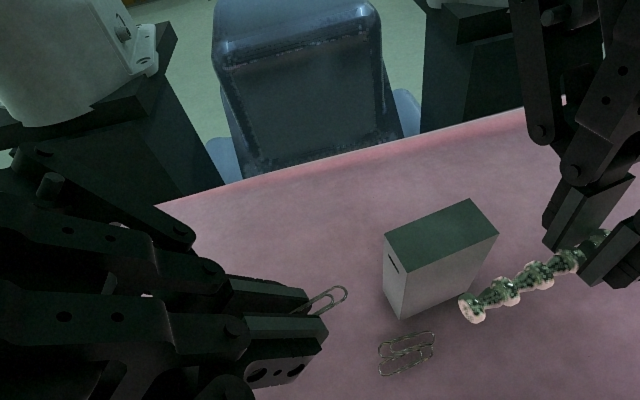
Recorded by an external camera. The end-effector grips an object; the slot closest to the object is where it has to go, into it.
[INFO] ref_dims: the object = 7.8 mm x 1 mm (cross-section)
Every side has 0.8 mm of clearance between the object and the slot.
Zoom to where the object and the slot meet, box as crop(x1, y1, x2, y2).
crop(250, 180, 430, 360)
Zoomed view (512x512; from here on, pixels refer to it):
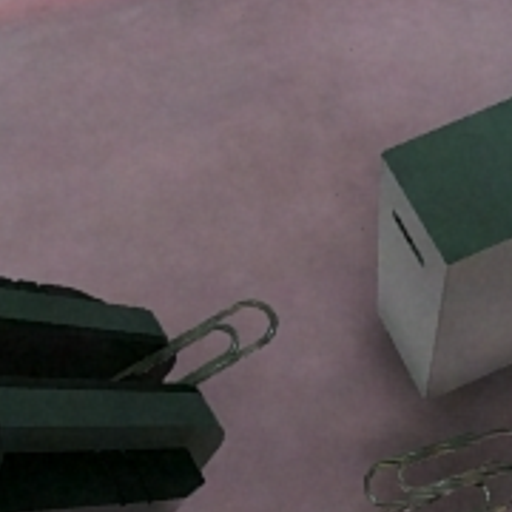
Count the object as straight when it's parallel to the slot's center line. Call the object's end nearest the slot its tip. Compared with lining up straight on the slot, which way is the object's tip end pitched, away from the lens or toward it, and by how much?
Away from the lens, 7°
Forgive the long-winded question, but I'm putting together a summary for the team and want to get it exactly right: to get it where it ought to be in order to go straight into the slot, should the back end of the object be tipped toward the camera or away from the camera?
Away
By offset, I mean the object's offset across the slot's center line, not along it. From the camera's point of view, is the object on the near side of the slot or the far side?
The near side.
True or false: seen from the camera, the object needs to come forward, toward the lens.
False
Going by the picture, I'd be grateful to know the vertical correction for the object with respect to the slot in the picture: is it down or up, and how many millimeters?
Up, 2 mm
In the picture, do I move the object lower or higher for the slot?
Move it higher in the picture.
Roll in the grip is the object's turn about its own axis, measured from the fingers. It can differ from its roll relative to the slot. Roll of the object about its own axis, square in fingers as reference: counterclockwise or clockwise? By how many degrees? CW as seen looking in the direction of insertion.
5° counterclockwise
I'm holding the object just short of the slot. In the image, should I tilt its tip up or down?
Down
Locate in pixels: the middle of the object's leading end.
(273, 310)
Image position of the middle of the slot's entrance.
(408, 238)
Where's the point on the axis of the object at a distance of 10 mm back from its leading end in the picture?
(209, 347)
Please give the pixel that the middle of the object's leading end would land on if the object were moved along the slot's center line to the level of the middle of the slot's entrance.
(423, 245)
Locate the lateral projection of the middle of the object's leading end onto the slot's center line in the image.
(265, 299)
